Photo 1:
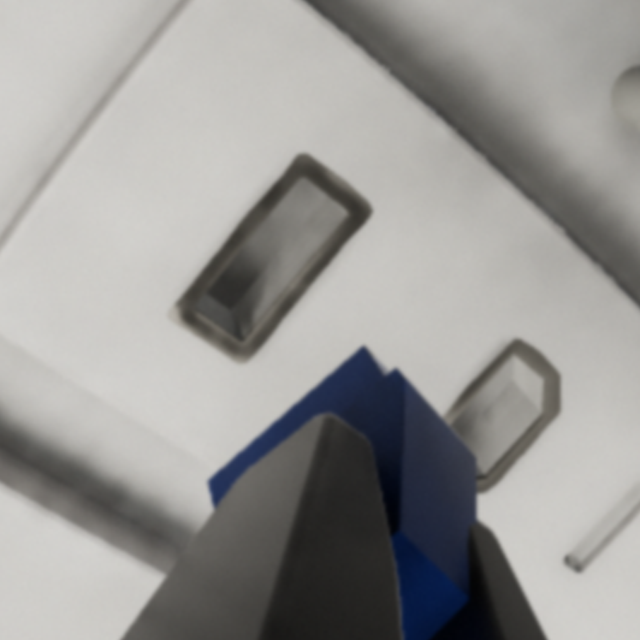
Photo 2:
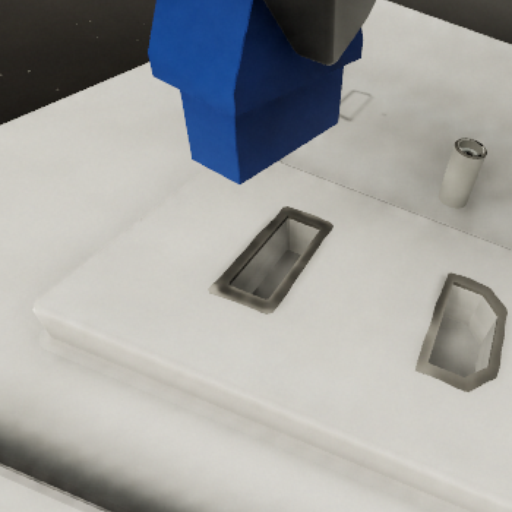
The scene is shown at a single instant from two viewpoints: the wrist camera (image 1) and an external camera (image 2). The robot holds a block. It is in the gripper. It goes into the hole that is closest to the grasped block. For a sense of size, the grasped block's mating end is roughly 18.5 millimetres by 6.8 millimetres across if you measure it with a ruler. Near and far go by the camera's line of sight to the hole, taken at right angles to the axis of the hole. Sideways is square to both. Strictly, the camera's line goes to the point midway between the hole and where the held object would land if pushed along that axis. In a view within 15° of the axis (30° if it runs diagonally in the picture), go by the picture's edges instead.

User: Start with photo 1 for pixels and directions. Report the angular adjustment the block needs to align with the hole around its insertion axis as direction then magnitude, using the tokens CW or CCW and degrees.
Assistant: CCW 10
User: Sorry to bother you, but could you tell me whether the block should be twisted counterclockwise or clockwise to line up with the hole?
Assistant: Counterclockwise
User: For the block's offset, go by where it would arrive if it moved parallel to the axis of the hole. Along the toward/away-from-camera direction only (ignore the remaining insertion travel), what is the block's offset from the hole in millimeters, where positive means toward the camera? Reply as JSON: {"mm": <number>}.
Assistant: {"mm": -5}
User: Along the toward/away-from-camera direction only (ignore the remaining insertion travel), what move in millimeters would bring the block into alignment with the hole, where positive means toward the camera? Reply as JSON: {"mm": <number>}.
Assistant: {"mm": 5}
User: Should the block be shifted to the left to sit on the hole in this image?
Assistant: No
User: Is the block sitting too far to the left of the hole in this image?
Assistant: Yes
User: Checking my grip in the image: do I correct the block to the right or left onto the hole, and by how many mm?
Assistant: Right, 4 mm
